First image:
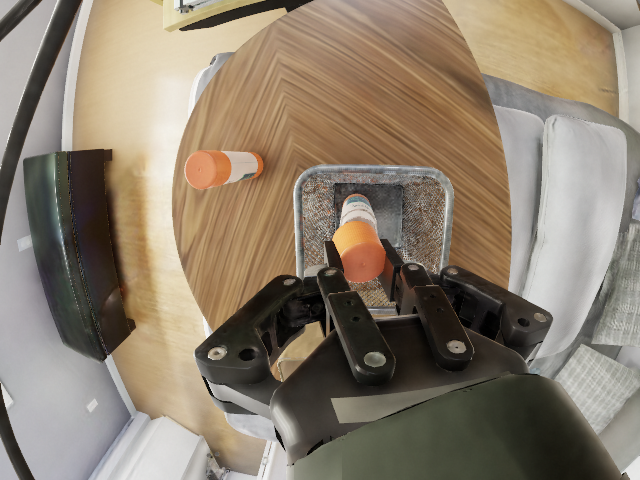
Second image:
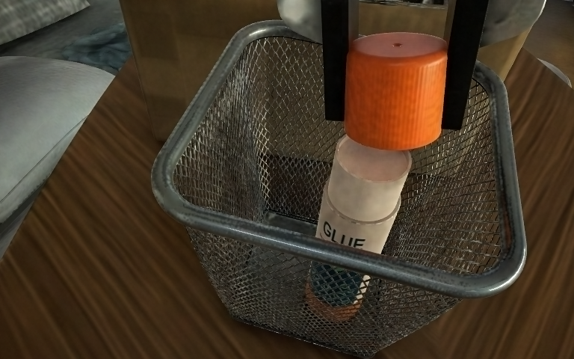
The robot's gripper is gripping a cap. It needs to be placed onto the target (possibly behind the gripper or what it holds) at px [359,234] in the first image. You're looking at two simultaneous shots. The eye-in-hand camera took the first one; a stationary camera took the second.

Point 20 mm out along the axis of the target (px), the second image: (387, 104)
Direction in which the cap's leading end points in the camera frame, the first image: [-0.08, -0.50, 0.86]
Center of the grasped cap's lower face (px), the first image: (354, 241)
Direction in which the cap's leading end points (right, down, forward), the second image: [0.07, 0.84, 0.54]
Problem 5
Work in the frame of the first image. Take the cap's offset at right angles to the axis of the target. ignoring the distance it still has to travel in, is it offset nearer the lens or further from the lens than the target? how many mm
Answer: further from the lens, 1.2 mm
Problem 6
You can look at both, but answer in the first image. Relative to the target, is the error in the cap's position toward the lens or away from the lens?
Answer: Away from the lens
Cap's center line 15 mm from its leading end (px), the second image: (394, 78)
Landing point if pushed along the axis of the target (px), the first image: (354, 236)
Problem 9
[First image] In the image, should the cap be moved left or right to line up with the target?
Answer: Right
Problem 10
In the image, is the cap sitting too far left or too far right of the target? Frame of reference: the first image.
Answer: Left
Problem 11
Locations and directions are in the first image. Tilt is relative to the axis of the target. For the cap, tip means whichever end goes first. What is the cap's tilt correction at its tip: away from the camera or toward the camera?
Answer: The tip needs 15° away from the camera.
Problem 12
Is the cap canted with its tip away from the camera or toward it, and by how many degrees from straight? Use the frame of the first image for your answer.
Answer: Tip toward the camera, 15°
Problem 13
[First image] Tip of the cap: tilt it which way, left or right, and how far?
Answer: 9° to the right
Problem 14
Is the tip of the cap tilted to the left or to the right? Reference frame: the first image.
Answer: The tip is tilted to the left.
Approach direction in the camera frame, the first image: [0.11, -0.28, 0.95]
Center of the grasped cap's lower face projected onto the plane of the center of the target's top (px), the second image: (383, 153)
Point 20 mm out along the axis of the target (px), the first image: (360, 243)
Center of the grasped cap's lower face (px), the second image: (391, 128)
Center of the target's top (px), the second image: (373, 154)
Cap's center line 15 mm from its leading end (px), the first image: (359, 254)
